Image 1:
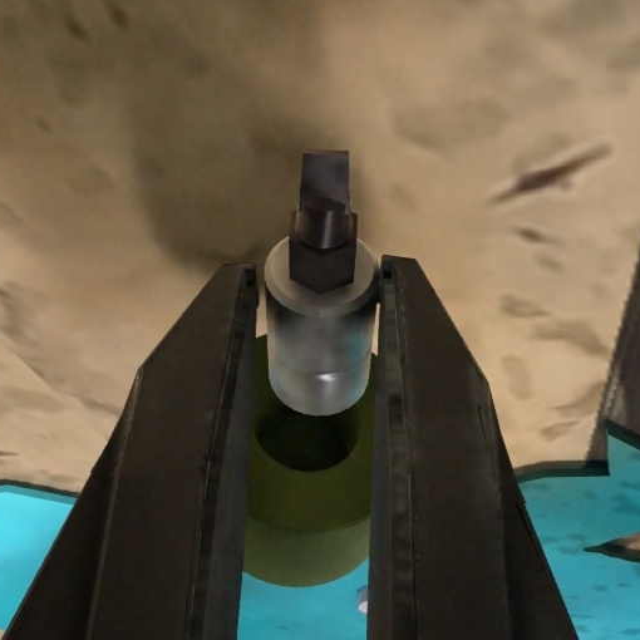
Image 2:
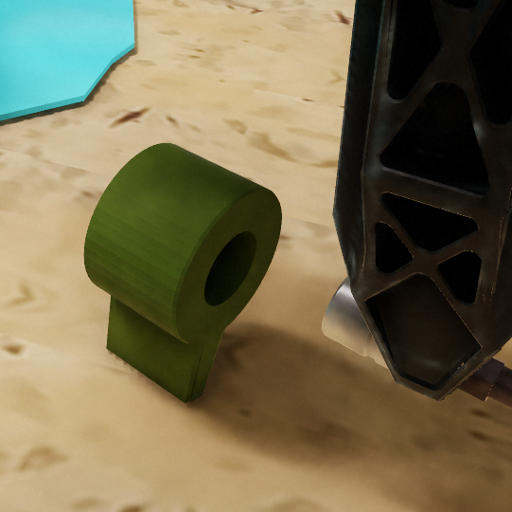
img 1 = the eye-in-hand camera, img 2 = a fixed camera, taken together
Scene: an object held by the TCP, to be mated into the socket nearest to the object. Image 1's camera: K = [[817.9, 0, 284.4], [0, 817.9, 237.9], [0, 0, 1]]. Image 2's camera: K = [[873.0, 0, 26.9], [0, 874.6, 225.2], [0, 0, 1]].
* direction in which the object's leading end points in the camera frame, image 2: [-0.73, -0.42, 0.54]
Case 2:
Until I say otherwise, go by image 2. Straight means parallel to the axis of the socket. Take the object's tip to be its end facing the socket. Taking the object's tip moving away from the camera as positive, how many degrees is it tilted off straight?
-4°
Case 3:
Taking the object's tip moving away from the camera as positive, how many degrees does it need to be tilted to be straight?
4°
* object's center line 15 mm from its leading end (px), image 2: [427, 347]
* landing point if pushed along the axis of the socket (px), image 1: [304, 453]
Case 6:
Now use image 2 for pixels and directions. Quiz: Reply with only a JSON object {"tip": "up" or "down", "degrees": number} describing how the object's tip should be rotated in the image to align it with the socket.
{"tip": "up", "degrees": 2}
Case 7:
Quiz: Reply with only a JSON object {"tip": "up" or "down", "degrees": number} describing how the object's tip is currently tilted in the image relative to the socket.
{"tip": "down", "degrees": 2}
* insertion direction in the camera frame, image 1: [-0.06, 0.65, 0.76]
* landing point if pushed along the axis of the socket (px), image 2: [235, 246]
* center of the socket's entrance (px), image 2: [230, 269]
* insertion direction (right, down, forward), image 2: [-0.68, -0.43, 0.60]
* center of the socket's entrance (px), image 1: [306, 420]
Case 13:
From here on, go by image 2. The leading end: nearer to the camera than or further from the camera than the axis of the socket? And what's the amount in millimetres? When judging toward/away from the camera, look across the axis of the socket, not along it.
3.2 mm nearer
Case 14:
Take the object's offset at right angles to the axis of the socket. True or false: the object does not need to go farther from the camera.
False
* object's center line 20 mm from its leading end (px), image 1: [322, 264]
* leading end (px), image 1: [318, 374]
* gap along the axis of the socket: 20.8 mm
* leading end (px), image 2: [338, 302]
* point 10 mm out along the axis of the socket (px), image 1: [312, 384]
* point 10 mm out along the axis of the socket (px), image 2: [277, 295]
